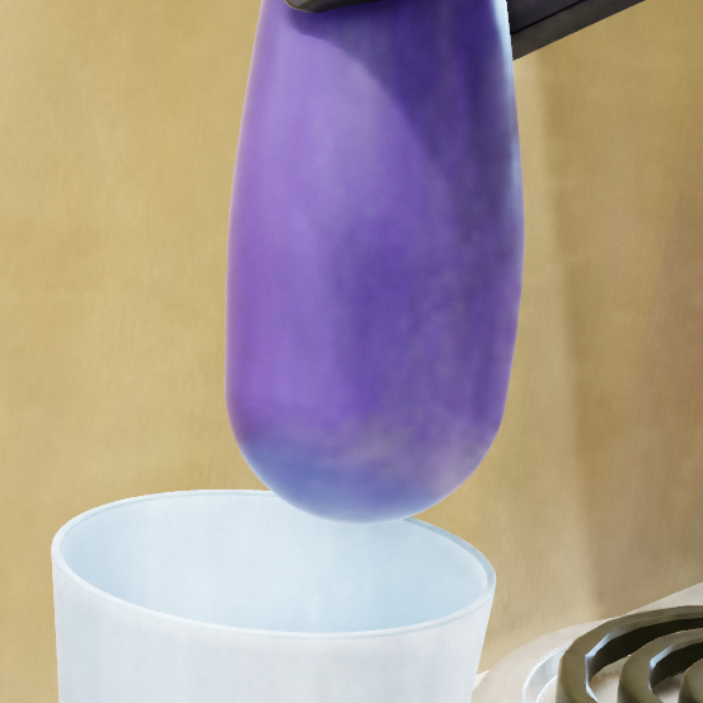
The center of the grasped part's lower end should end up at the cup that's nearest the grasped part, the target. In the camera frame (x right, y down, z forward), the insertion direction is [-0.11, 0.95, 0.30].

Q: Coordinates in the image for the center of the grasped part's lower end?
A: (357, 524)

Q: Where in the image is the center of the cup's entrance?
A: (277, 555)

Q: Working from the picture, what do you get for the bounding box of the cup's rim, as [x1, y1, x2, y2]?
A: [61, 492, 485, 631]

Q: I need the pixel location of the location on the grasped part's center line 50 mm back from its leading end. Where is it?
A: (375, 51)

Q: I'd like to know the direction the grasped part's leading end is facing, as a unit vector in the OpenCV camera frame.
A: [-0.04, 0.99, 0.11]

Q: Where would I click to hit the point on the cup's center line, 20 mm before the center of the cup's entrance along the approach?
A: (292, 377)

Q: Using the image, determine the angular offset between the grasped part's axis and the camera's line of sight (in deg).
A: 83.8 degrees

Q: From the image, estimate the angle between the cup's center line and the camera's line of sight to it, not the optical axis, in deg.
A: 71.5 degrees

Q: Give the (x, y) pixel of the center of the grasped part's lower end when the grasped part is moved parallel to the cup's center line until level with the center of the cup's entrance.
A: (353, 568)

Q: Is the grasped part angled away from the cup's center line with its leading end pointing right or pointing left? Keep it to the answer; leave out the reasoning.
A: right

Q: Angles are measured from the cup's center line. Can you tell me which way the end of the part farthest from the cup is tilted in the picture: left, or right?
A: Left

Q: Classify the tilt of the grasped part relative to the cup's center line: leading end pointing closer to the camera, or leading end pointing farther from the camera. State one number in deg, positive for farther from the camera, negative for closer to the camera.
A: -11.3

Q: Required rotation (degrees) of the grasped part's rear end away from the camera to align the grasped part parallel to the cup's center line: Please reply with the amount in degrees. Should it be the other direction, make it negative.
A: -11.3

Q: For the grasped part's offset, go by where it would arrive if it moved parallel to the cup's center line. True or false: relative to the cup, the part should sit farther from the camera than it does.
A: True

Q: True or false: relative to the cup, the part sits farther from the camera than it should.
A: False

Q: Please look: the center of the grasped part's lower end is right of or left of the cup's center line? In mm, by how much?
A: right, 8 mm

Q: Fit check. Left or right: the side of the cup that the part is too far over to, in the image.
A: Right
